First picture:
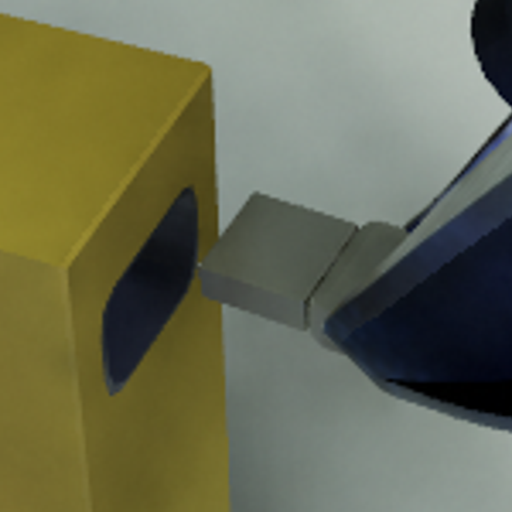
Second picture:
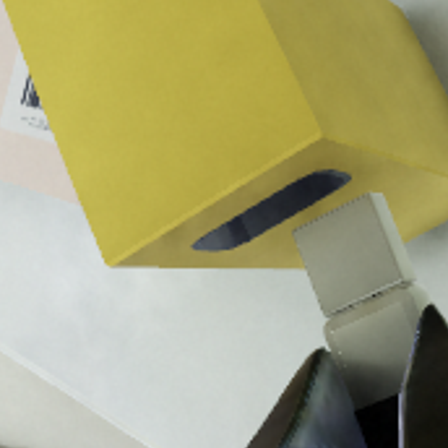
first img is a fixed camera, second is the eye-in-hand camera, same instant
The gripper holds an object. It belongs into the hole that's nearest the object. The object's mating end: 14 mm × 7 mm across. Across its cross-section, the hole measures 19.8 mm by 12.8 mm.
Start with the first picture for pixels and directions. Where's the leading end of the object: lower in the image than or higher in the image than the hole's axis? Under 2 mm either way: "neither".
higher
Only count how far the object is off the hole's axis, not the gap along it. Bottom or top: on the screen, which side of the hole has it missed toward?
top
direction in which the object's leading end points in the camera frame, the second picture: [-0.36, -0.92, 0.11]
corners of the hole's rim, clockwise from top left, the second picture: (188, 246), (315, 170), (352, 179), (234, 248)
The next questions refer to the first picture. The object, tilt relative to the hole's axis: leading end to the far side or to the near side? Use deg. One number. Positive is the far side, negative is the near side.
+3
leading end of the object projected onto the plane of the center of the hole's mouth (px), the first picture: (187, 231)
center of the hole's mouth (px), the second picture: (272, 212)
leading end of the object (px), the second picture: (336, 211)
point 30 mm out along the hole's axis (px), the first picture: (436, 373)
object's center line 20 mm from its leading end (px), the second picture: (394, 359)
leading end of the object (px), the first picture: (226, 243)
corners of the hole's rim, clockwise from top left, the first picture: (191, 181), (196, 274), (111, 399), (103, 306)
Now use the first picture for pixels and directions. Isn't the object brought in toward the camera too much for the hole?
No
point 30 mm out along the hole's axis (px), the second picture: (370, 422)
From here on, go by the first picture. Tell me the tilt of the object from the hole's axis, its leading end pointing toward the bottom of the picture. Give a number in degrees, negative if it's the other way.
-3
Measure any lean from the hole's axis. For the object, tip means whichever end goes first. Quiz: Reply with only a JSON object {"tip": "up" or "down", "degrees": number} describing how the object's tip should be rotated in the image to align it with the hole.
{"tip": "down", "degrees": 3}
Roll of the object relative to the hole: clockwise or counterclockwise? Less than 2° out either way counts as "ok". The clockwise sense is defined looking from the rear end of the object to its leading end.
counterclockwise
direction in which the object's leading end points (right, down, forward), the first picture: [-0.83, -0.32, 0.46]
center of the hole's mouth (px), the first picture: (151, 290)
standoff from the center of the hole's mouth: 4 mm
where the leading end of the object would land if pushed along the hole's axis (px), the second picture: (321, 180)
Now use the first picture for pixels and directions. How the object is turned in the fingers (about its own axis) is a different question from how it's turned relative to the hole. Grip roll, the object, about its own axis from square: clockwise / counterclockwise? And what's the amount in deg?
counterclockwise, 1°
